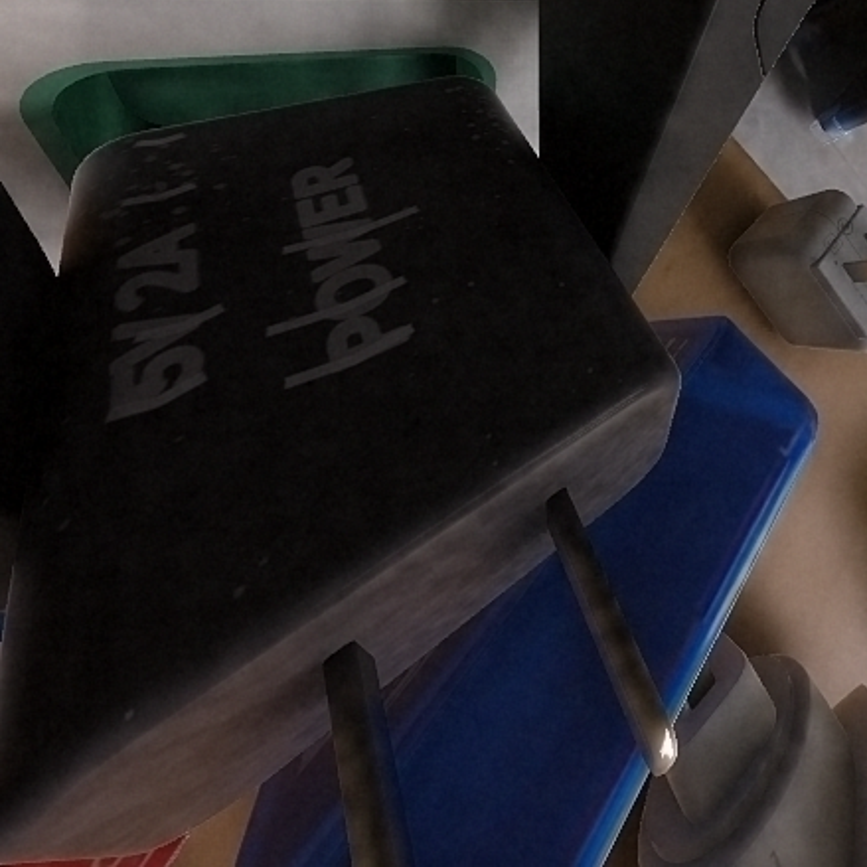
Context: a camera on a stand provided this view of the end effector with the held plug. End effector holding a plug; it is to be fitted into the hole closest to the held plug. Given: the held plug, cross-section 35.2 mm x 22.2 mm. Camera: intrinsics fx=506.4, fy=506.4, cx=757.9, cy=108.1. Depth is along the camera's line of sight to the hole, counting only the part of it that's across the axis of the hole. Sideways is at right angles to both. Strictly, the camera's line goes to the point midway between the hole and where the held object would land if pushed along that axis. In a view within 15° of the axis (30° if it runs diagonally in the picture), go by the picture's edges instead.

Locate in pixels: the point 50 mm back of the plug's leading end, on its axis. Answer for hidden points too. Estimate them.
(487, 647)
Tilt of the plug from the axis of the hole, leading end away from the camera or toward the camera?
away
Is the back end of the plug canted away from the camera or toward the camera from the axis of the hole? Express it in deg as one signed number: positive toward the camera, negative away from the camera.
8
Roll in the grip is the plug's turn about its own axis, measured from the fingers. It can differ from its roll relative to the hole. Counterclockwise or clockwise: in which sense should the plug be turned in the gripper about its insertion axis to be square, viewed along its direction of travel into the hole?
Clockwise
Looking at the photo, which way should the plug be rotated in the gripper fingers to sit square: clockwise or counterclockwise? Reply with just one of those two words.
clockwise
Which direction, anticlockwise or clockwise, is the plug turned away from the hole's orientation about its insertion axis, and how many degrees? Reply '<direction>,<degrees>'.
anticlockwise,5
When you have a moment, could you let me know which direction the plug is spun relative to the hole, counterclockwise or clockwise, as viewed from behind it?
Counterclockwise
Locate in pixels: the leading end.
(340, 170)
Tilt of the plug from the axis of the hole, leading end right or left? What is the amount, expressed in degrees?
left, 4°
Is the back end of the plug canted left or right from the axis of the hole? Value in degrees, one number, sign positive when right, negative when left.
4
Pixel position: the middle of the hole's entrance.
(318, 135)
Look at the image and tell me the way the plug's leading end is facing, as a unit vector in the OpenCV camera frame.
[-0.64, -0.55, 0.54]
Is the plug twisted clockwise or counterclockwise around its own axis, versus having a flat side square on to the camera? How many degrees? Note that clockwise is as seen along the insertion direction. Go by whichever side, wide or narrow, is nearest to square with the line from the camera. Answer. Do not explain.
counterclockwise, 1°
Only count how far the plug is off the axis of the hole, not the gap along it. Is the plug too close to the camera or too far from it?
Too close
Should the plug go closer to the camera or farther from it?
Farther
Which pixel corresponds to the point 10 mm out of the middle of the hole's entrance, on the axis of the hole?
(326, 196)
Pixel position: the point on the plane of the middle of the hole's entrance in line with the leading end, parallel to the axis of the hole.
(334, 128)
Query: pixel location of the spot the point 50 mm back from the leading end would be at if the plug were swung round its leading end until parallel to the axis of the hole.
(424, 714)
